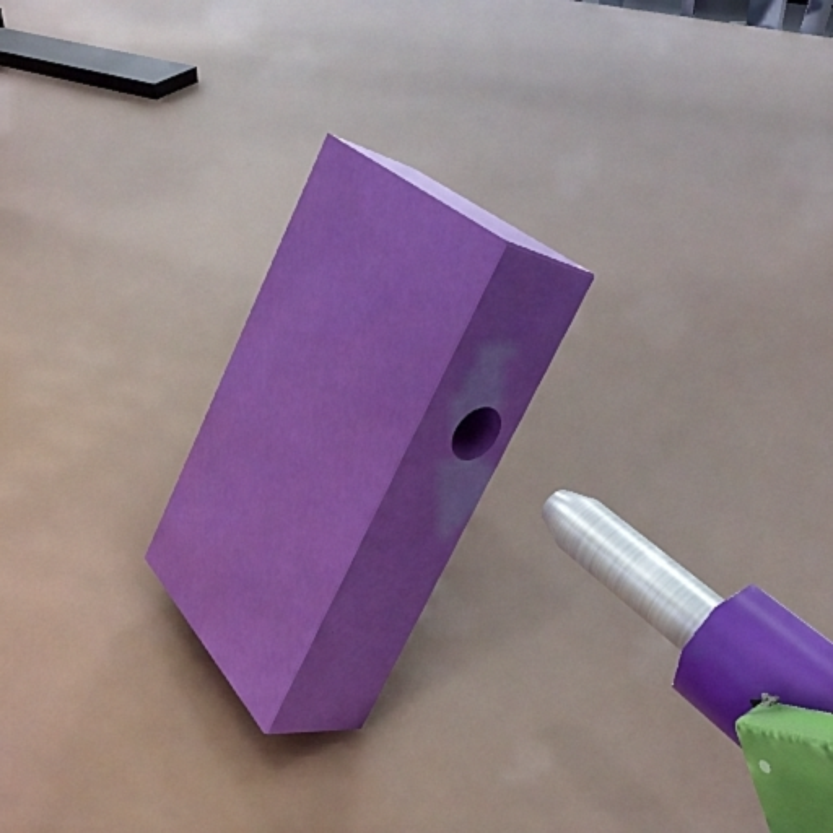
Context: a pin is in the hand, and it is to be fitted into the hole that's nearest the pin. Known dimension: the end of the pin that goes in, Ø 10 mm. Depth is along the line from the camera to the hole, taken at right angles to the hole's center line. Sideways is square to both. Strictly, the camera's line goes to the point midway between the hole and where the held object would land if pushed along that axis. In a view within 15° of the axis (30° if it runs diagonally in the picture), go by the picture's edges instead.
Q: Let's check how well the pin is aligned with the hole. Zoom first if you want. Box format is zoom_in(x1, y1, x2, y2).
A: zoom_in(400, 350, 780, 730)
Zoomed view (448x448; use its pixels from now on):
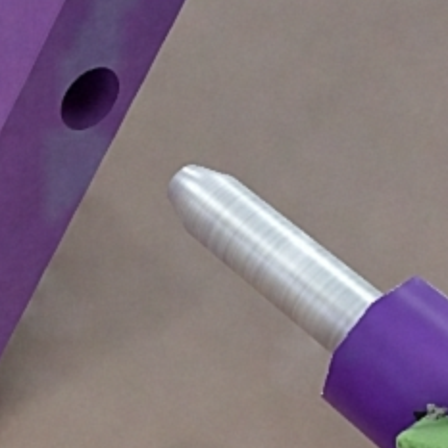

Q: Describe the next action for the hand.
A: Swing the pin's tail end 4.3° toward the viewer, pivoting on its leading end. Move the pin 0.8 mm toward the top of the picture and 1.9 mm toward the viewer. Then slide it straight in.

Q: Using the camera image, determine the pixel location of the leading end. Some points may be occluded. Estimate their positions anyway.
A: (182,181)

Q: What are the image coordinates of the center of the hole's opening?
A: (90,99)

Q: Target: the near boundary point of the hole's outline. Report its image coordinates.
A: (71,83)

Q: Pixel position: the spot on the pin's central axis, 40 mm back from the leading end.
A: (400,359)

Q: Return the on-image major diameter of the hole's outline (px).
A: 72 px

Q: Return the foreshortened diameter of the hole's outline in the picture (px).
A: 47 px

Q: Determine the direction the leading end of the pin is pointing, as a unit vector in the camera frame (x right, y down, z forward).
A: [-0.60, -0.50, 0.63]

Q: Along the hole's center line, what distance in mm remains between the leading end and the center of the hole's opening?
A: 21.4 mm

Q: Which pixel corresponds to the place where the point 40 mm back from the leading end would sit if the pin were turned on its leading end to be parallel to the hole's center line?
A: (391,355)

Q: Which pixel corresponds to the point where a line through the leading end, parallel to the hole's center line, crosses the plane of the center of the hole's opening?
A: (93,108)
